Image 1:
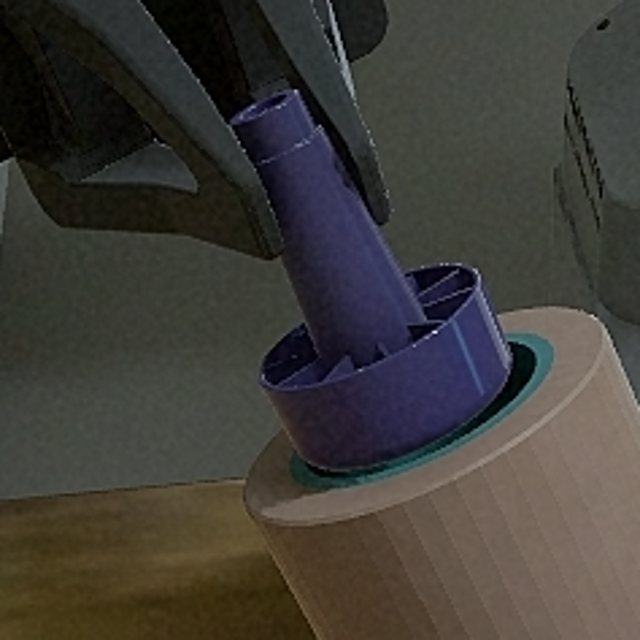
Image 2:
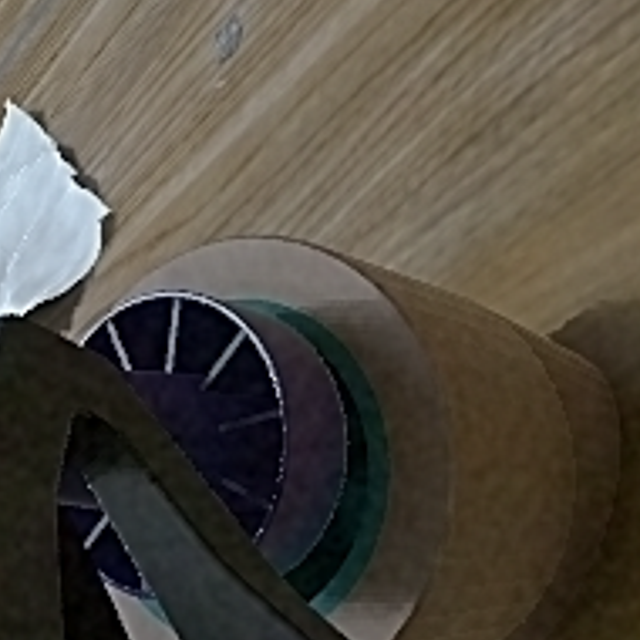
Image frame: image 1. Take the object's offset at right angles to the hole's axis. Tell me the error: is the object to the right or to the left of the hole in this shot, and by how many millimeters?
To the left, 2 millimeters
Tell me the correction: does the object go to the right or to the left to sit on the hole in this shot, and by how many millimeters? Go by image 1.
To the right, 2 millimeters
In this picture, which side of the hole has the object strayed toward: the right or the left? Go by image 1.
It has strayed toward the left.
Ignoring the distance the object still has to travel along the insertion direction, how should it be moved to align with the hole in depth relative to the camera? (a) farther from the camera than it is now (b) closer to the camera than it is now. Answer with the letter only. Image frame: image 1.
a
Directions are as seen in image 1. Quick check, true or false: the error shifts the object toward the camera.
True
